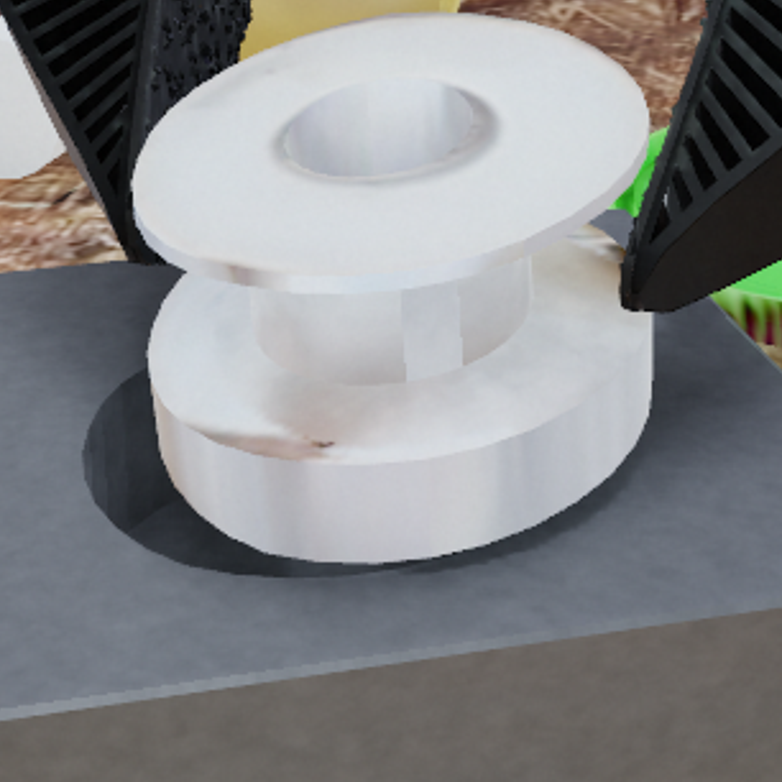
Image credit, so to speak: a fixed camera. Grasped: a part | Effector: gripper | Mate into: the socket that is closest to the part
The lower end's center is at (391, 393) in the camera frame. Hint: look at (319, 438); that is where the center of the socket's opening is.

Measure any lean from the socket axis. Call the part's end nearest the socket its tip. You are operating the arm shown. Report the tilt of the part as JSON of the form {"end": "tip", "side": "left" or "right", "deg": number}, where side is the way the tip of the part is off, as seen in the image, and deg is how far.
{"end": "tip", "side": "right", "deg": 4}

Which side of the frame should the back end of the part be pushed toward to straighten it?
Right

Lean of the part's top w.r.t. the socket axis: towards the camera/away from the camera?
towards

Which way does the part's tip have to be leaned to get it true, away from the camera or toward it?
Toward

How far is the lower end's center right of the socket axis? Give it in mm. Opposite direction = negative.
7.5

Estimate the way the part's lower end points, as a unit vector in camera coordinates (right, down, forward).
[0.08, 0.84, 0.54]

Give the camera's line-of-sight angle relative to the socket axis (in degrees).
61

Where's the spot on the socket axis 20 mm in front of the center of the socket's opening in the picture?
(317, 263)

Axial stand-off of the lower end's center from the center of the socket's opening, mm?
5.4 mm

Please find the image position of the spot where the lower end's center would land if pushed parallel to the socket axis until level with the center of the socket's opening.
(391, 439)

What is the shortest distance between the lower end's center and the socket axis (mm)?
7.5
